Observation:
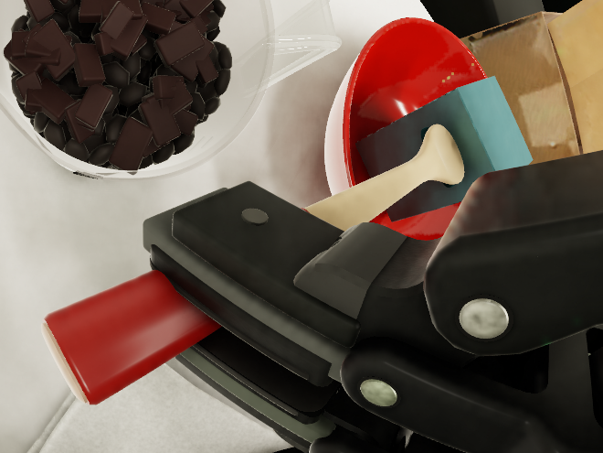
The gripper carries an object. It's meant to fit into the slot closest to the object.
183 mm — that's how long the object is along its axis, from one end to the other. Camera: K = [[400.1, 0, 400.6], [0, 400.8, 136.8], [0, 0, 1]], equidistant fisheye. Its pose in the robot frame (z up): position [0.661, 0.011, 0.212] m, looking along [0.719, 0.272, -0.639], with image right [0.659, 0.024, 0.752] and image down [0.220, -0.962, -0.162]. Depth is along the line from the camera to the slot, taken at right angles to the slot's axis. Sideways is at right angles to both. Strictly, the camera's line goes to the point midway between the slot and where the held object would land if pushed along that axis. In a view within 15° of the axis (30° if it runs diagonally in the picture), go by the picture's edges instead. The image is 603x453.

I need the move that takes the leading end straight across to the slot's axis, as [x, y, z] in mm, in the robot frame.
[1.6, -3.0, -12.2]
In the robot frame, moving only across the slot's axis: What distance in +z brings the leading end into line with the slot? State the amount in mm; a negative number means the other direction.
-12.2
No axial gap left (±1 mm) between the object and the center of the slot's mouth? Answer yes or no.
yes
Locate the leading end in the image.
(455, 148)
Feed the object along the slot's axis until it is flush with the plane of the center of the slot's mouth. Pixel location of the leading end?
(455, 148)
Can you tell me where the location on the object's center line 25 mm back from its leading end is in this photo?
(439, 158)
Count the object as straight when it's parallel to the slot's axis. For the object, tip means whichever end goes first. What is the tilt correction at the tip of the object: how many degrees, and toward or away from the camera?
14.2° toward the camera
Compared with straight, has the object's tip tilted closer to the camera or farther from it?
Farther from the camera.
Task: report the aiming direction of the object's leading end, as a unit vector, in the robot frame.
[0.89, 0.40, -0.24]
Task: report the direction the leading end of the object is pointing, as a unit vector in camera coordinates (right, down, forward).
[0.42, -0.15, 0.90]
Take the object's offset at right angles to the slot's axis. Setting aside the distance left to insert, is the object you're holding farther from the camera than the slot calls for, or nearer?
Nearer
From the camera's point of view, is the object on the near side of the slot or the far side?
The near side.
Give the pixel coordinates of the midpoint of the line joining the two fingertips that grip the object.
(188, 260)
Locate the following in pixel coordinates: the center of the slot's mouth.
(438, 157)
